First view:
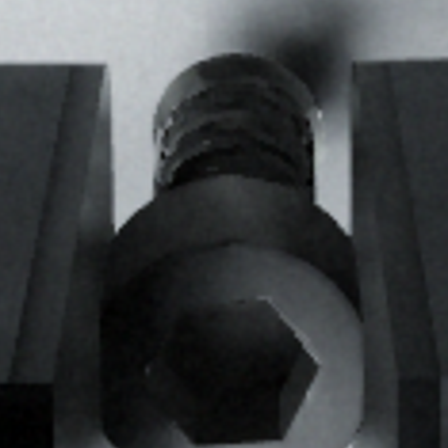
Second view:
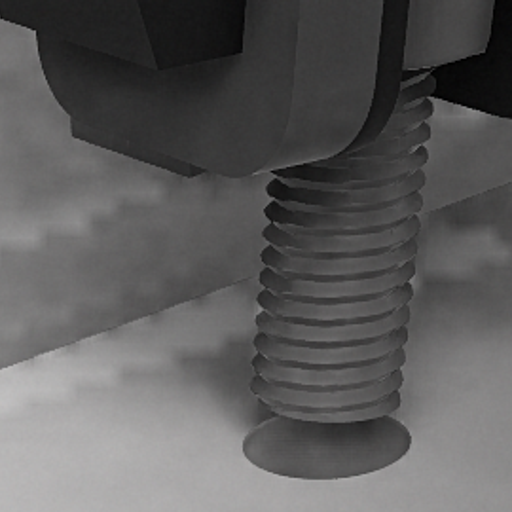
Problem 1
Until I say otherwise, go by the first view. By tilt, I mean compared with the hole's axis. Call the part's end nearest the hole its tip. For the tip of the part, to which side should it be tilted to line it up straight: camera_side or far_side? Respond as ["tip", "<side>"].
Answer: ["tip", "camera_side"]

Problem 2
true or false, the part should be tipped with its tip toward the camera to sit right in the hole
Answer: true

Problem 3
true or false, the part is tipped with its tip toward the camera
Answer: false

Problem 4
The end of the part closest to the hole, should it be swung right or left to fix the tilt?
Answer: It should be swung right.
